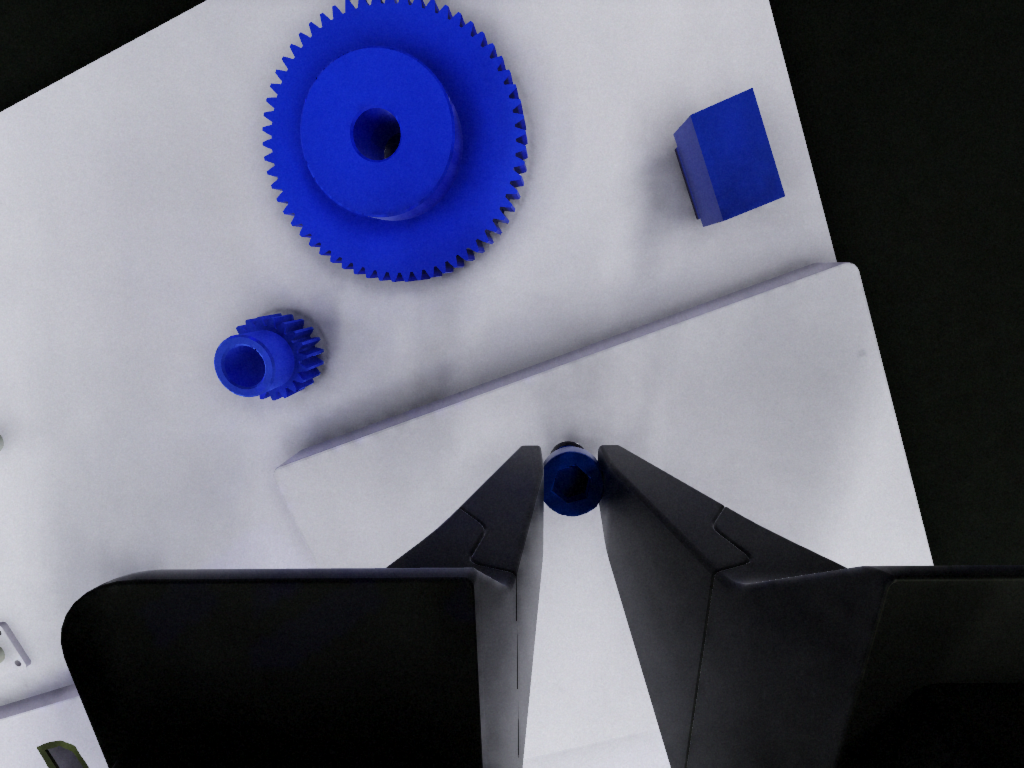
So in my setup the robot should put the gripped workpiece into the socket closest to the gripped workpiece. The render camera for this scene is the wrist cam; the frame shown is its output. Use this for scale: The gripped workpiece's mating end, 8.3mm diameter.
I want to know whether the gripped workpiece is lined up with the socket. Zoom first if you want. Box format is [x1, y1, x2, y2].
[510, 420, 660, 570]
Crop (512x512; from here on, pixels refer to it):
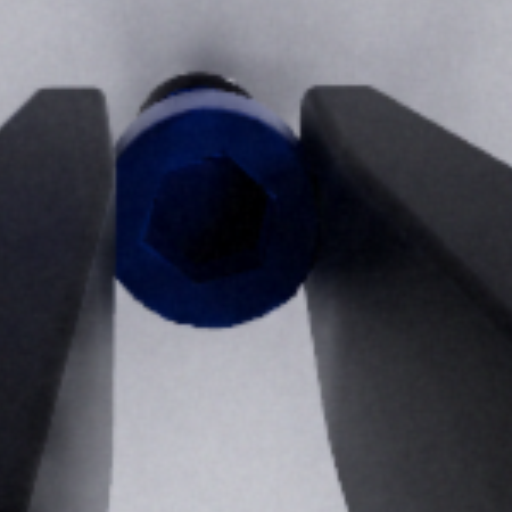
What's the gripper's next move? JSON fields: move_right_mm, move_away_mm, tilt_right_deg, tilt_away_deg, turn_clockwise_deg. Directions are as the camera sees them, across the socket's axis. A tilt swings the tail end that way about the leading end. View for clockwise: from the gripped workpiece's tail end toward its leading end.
{"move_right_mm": 0.1, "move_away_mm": 0.1, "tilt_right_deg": -1, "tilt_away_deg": 12, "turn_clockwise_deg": 0}
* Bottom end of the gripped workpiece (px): (197, 141)
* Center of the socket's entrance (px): (199, 134)
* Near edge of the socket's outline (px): (196, 74)
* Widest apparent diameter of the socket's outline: 126 px
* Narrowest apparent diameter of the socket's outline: 118 px
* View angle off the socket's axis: 21°
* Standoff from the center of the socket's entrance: 1 mm
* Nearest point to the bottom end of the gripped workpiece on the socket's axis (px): (199, 141)
